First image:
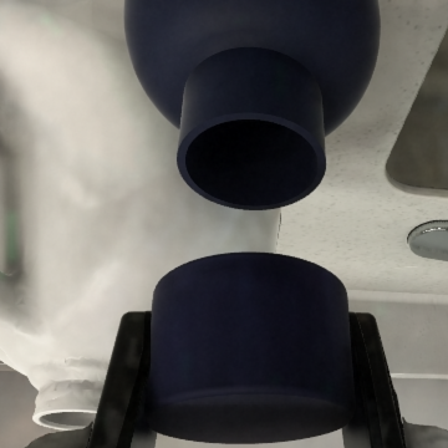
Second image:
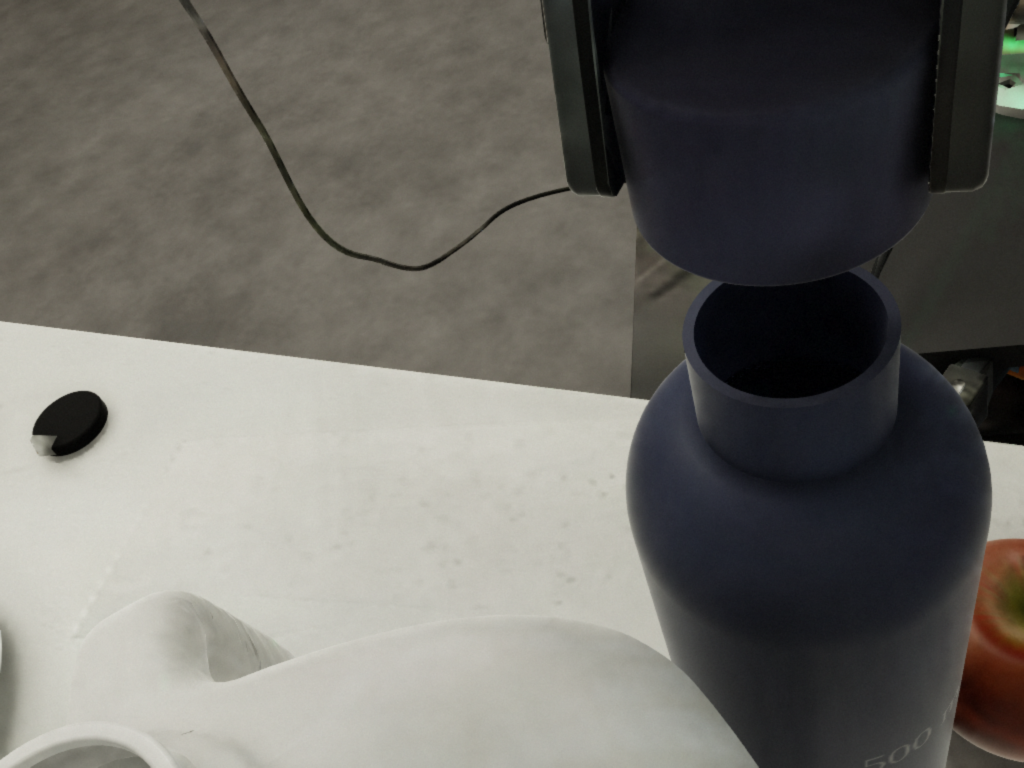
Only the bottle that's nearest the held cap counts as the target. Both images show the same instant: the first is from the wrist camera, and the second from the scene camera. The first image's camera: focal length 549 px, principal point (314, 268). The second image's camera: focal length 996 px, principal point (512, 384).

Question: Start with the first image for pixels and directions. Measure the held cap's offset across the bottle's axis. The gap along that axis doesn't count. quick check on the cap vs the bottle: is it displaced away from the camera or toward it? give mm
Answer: away from the camera, 4 mm
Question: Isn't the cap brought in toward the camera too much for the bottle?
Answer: No
